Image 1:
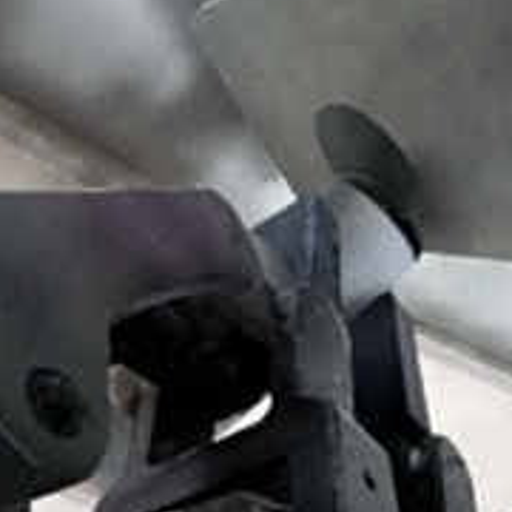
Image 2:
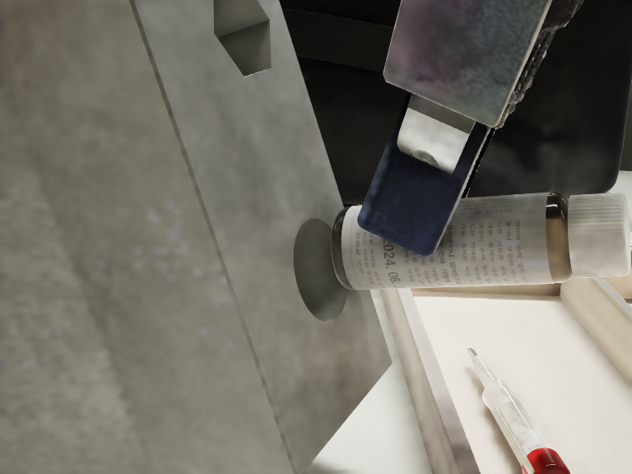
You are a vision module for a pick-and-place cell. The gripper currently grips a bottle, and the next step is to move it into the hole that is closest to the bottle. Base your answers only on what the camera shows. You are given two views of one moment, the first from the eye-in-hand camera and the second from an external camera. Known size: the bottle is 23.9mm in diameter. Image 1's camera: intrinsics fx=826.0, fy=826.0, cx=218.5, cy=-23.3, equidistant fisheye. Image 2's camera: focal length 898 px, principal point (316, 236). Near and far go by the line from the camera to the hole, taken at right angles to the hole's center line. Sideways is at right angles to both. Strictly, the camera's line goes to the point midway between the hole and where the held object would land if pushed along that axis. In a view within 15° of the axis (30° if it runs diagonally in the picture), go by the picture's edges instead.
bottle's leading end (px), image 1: (385, 212)
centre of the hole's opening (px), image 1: (366, 163)
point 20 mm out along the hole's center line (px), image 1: (295, 223)
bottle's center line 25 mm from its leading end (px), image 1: (293, 295)
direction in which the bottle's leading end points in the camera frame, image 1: [0.76, -0.57, 0.31]
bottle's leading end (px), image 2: (344, 248)
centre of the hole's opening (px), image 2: (322, 269)
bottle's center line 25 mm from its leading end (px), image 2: (429, 244)
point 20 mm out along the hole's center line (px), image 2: (385, 258)
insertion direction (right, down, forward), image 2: [-0.85, 0.17, 0.50]
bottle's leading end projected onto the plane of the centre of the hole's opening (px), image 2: (334, 250)
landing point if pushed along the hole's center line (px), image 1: (395, 202)

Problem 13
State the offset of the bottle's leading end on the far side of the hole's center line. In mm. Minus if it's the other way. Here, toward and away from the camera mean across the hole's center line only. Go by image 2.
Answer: +9

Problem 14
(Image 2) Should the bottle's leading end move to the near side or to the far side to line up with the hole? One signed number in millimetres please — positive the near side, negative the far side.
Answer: +9

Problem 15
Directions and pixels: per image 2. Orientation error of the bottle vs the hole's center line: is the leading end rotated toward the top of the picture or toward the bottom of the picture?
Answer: up

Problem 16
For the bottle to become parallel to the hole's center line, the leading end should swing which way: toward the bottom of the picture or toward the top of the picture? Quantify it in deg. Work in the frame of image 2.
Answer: 7° down

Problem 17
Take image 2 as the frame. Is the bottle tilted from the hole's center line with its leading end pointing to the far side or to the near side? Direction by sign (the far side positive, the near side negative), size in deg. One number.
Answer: -7

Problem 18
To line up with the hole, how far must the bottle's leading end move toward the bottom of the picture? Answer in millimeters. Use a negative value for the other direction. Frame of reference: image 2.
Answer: +5

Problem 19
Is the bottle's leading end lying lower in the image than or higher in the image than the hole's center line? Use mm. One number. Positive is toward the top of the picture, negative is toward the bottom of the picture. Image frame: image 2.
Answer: +5
